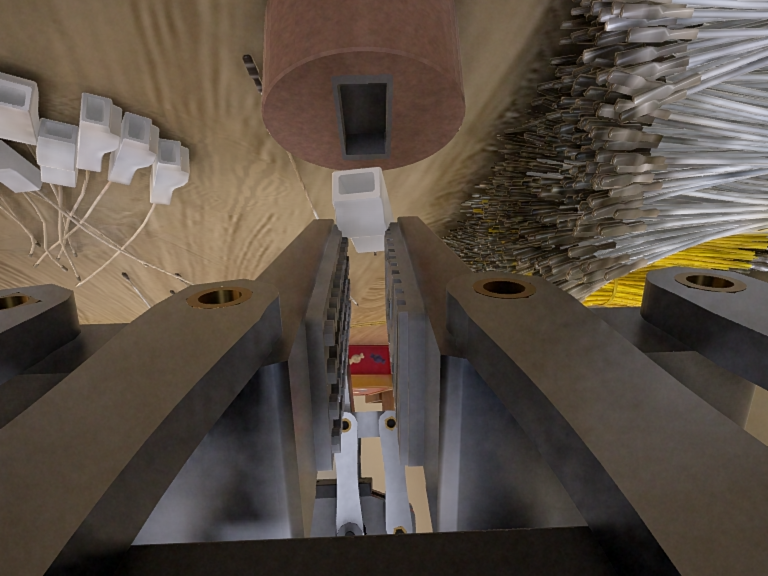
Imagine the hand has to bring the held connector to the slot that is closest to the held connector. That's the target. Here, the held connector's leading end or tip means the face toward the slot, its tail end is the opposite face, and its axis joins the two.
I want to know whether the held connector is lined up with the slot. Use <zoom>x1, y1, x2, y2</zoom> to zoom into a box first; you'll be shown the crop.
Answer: <zoom>220, 20, 480, 280</zoom>
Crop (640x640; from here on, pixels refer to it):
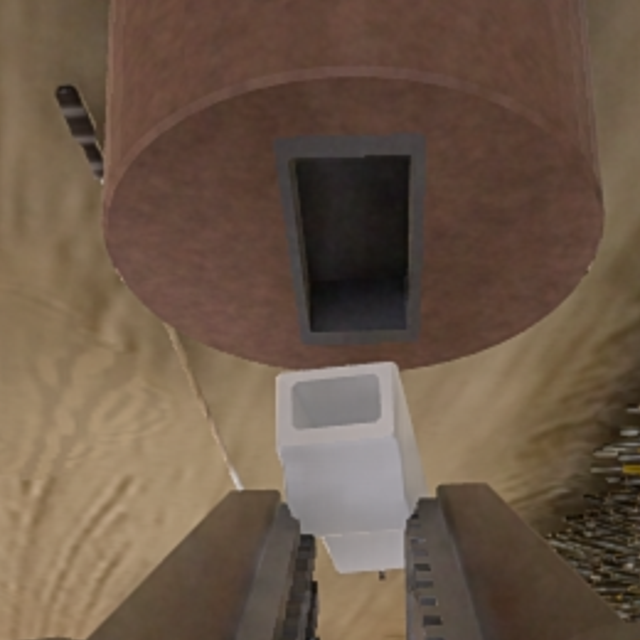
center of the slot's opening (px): (355, 254)
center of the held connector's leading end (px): (362, 445)
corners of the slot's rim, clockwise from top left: (287, 158), (414, 155), (410, 329), (309, 332)
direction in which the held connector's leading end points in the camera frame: [-0.04, -0.95, 0.32]
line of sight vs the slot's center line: 56°
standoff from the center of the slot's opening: 19.5 mm
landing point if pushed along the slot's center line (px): (357, 256)
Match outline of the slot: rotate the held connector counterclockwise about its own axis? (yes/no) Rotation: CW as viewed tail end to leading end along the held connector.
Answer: no
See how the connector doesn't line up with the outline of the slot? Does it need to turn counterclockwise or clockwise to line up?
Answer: clockwise
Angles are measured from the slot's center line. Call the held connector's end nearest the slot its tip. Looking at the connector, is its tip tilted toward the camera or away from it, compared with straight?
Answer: away
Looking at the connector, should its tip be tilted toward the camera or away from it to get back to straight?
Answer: toward
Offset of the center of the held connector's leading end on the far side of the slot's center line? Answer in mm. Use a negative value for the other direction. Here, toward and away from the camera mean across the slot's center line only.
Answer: 0.4
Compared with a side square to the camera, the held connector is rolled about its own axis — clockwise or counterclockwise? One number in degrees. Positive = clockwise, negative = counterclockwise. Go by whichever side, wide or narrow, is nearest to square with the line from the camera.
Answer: -9
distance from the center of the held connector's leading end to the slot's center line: 0.5 mm
